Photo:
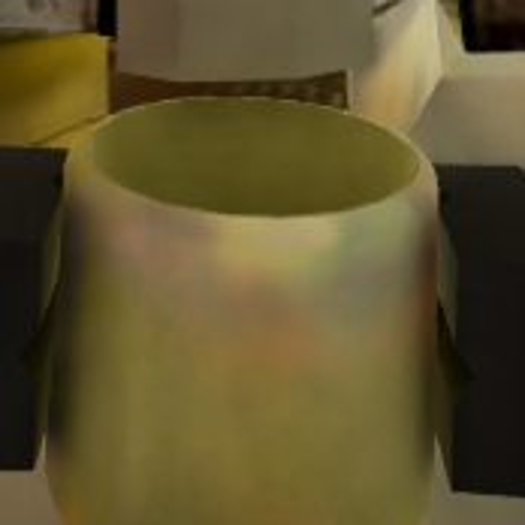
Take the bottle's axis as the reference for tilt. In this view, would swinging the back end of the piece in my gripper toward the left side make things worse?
Yes

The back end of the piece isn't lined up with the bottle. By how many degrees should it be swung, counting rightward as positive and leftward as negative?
+5°

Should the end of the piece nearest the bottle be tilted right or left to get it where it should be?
left

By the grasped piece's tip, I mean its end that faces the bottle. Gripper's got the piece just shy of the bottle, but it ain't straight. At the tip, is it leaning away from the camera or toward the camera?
Toward

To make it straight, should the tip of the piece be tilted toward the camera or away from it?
The tip should be tilted 6° away from the camera.

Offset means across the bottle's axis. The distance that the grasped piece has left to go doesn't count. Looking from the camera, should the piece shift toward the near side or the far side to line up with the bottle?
Far side
